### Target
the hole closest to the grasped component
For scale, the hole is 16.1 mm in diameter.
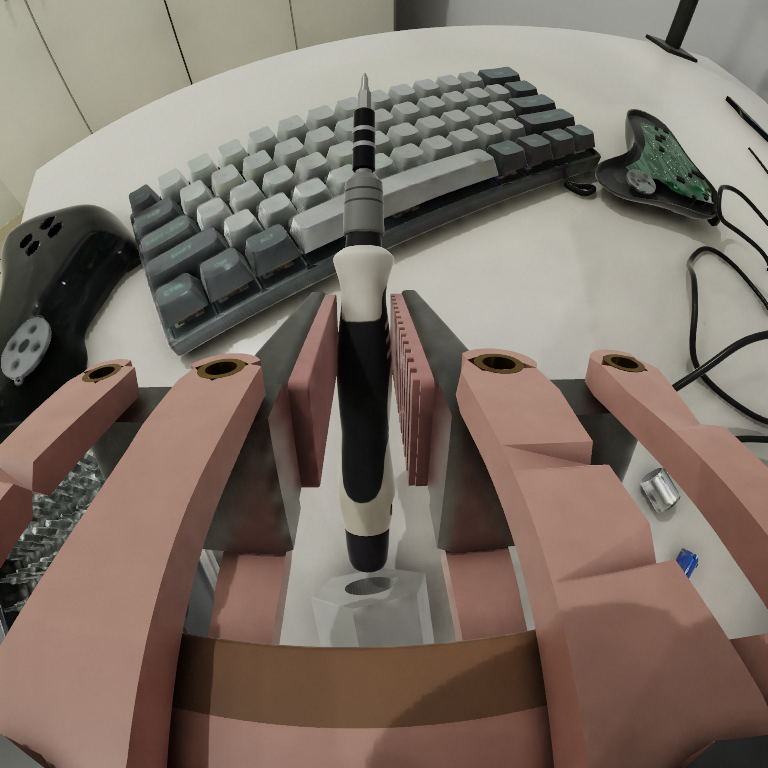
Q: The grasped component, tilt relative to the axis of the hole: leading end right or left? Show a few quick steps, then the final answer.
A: Leading end at [368, 567]
50 mm back along its center line: [365, 410]
If it were straight, that would be at [345, 410]
The difference has a component of 17.7 px right
At about 3.41 px/mm, that's 17.7 / 3.41 = 5.2 mm
Its back end leans asin(5.2 / 50) = 6° that way, so its leading end points left
=> Left
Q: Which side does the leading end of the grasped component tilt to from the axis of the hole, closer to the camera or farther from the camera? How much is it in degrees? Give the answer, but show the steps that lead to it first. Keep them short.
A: If it were straight, the grasped component would be seen about 73° from end-on
It's seen about 57° from end-on
Its back end leans 73 - 57 = 16° closer to the camera, so its leading end points farther from the camera
=> 16° farther
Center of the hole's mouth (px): [369, 585]
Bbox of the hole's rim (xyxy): [344, 577, 394, 595]
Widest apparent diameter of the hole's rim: 51 px
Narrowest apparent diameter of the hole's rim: 17 px
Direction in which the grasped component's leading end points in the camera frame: [0.01, 0.99, 0.11]
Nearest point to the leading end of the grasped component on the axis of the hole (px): [367, 568]
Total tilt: 17°
